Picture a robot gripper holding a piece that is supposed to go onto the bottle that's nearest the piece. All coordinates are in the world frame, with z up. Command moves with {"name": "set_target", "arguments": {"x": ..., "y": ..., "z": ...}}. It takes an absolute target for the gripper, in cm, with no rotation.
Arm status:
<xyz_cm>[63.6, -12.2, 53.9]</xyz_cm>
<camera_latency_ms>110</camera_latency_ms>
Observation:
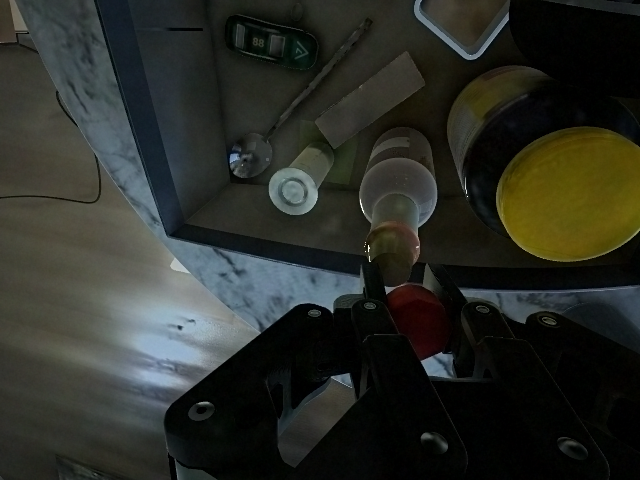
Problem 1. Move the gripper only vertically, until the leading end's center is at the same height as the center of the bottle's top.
{"name": "set_target", "arguments": {"x": 63.6, "y": -12.2, "z": 51.6}}

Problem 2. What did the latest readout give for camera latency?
110 ms

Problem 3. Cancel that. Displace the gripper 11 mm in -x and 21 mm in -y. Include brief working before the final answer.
Now at [63.6, -12.2, 53.9]
Move by [-1.1, -2.1, 0.0]
x: 63.6 - 1.1 = 62.5
y: -12.2 - 2.1 = -14.3
z: 53.9 + 0.0 = 53.9
Final answer: {"name": "set_target", "arguments": {"x": 62.5, "y": -14.3, "z": 53.9}}
